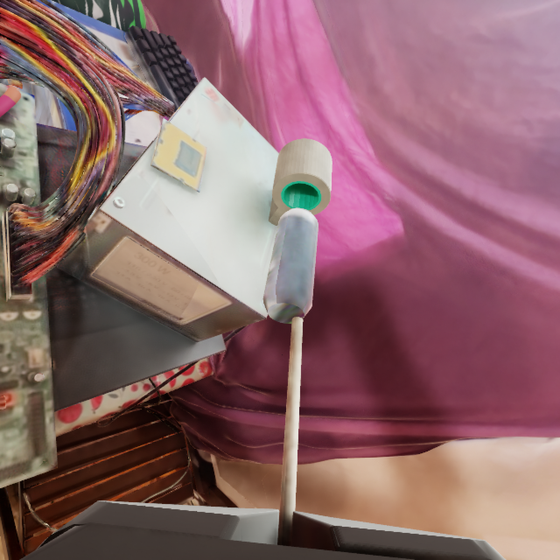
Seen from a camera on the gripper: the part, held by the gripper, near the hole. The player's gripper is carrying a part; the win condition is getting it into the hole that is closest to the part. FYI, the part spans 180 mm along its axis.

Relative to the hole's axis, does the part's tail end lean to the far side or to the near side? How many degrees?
near side, 8°

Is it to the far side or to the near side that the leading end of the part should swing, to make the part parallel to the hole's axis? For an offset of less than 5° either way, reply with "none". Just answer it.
near side

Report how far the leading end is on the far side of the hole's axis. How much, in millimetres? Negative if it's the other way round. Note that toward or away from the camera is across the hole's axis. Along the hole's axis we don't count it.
-15.3

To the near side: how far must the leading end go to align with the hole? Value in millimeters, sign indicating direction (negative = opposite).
-15.3
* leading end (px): (299,219)
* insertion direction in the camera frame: [0.10, -0.85, 0.52]
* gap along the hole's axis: 34.0 mm
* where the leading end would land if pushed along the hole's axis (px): (303,178)
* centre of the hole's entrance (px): (301,196)
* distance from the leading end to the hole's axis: 15.3 mm
